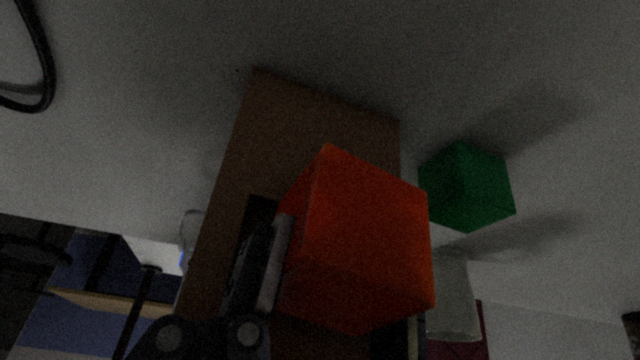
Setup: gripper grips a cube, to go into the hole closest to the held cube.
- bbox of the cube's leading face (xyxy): [249, 202, 363, 338]

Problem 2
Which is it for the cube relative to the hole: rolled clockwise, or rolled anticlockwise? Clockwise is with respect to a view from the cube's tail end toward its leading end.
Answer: clockwise
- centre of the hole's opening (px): (289, 253)

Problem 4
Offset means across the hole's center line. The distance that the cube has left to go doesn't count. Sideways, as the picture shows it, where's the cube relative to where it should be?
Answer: Too far right

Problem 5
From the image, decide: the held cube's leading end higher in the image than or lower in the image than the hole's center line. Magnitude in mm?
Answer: lower, 9.5 mm

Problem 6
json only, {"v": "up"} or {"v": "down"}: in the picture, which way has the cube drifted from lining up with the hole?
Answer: {"v": "down"}

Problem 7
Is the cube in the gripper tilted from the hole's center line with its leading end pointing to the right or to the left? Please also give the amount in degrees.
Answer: left, 6 degrees

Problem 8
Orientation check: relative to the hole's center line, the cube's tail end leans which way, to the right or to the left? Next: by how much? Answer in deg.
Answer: right, 6 degrees
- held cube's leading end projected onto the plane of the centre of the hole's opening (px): (304, 273)
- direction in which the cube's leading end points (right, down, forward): [-0.46, 0.53, 0.71]

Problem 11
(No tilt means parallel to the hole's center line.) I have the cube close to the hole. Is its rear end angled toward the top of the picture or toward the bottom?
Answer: Top

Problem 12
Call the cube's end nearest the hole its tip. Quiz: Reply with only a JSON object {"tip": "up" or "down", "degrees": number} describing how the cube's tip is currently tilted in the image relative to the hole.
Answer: {"tip": "down", "degrees": 7}
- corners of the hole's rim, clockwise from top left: (249, 193), (340, 218), (332, 318), (222, 297)
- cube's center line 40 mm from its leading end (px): (363, 228)
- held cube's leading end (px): (315, 265)
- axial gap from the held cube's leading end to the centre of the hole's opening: 15.4 mm
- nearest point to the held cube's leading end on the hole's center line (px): (298, 243)
